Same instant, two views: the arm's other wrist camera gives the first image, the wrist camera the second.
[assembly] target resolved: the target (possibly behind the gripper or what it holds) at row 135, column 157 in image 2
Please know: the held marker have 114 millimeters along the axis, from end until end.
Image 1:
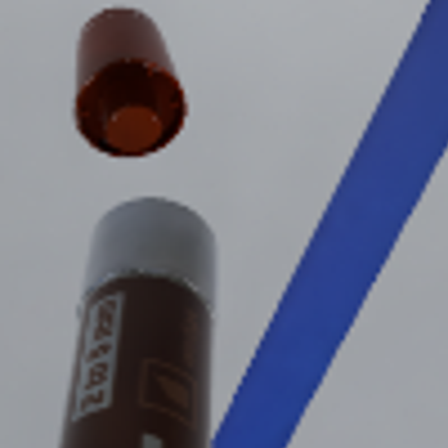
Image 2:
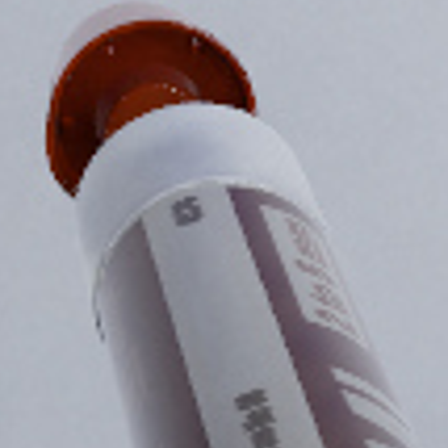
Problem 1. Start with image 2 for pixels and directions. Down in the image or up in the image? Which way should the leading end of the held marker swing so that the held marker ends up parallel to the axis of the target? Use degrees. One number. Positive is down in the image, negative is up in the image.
9
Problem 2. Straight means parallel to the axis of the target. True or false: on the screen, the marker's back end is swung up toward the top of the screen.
False
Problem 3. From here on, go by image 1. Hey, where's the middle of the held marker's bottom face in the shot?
[153, 250]
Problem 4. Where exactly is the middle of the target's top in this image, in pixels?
[133, 129]
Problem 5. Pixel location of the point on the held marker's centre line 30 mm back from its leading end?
[138, 398]
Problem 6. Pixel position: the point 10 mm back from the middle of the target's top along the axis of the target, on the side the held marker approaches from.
[139, 165]
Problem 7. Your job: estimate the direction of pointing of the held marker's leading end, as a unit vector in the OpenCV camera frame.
[0.14, -0.49, 0.86]
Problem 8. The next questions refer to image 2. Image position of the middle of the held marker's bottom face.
[190, 211]
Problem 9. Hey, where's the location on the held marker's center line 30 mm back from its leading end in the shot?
[244, 371]
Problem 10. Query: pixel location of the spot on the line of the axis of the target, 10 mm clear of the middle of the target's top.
[167, 157]
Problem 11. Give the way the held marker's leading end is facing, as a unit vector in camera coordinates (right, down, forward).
[0.02, -0.43, 0.90]
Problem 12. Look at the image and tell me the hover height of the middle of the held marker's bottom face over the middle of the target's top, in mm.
31.2 mm
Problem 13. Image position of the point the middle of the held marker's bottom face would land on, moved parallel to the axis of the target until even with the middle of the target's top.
[156, 134]
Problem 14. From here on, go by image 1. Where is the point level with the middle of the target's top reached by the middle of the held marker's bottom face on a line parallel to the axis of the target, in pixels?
[133, 129]
